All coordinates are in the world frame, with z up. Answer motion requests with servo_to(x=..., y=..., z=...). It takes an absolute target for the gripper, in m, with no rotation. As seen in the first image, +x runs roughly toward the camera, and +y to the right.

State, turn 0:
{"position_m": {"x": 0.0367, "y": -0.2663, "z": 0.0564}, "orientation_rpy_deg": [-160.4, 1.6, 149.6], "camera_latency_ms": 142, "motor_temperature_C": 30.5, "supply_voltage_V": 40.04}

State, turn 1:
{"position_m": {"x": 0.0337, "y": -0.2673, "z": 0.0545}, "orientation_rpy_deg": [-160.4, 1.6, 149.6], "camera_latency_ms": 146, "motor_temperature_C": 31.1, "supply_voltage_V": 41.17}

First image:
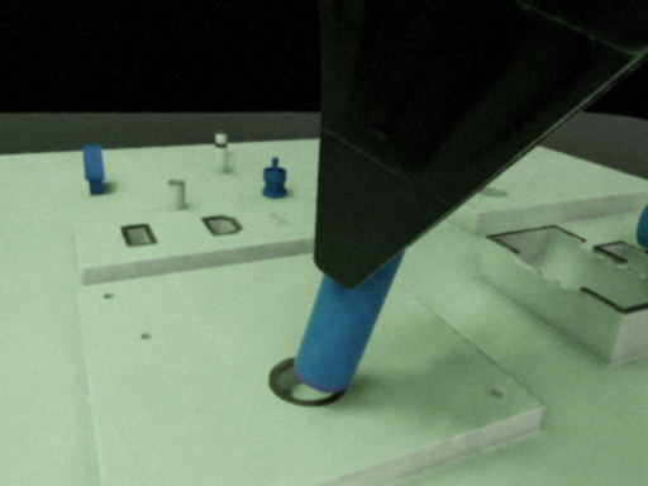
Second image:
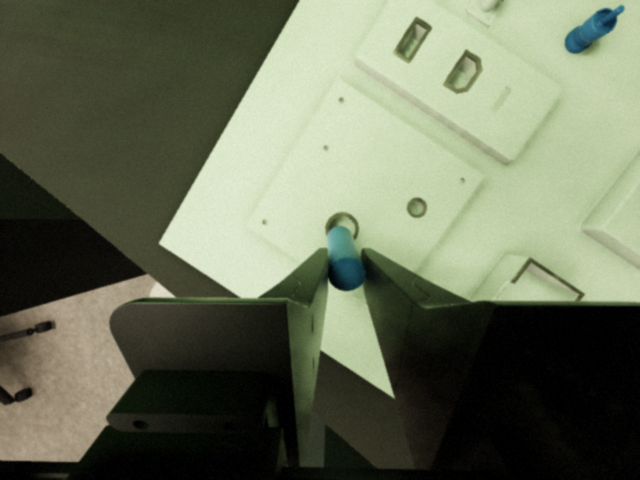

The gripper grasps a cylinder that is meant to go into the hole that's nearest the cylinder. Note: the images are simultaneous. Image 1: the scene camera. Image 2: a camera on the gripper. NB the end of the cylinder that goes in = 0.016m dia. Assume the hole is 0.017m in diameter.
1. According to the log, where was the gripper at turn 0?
{"x": 0.0367, "y": -0.2663, "z": 0.0564}

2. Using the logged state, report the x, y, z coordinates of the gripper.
{"x": 0.0337, "y": -0.2673, "z": 0.0545}

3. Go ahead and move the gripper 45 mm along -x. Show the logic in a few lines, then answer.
Now at {"x": 0.0337, "y": -0.2673, "z": 0.0545}
Move by {"x": -0.0450, "y": 0.0000, "z": 0.0000}
x: 0.0337 - 0.0450 = -0.0113
y: -0.2673 + 0.0000 = -0.2673
z: 0.0545 + 0.0000 = 0.0545
So: servo_to(x=-0.0113, y=-0.2673, z=0.0545)

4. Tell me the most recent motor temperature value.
31.1 C

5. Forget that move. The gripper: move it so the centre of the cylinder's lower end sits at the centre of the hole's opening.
servo_to(x=0.0296, y=-0.2709, z=0.0484)
